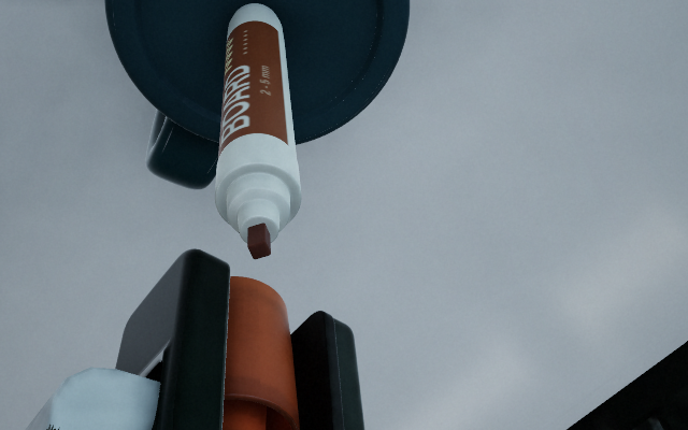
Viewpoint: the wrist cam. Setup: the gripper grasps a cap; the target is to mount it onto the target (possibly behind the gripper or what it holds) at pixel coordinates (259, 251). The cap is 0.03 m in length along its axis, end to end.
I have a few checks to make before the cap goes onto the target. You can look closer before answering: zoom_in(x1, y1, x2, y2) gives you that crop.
zoom_in(160, 150, 440, 430)
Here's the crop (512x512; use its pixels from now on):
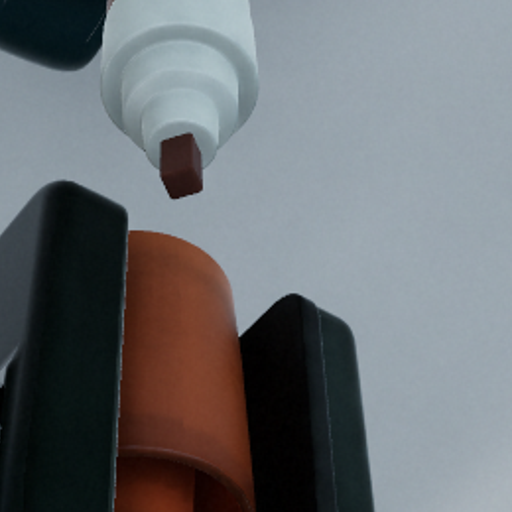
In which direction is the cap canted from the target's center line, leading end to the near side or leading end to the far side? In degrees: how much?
0.6° to the far side
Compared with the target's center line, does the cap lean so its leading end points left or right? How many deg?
0.0°
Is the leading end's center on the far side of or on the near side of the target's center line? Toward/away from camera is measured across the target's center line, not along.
Far side
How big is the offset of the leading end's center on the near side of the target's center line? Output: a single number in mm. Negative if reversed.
-2
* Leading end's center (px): (135, 303)
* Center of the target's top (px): (181, 184)
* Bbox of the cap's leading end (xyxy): [35, 228, 233, 372]
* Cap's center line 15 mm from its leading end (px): (132, 427)
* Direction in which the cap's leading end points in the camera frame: [-0.11, -0.57, 0.81]
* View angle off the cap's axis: 43.0°
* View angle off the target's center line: 38.5°
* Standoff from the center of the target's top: 15 mm
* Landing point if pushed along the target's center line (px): (138, 198)
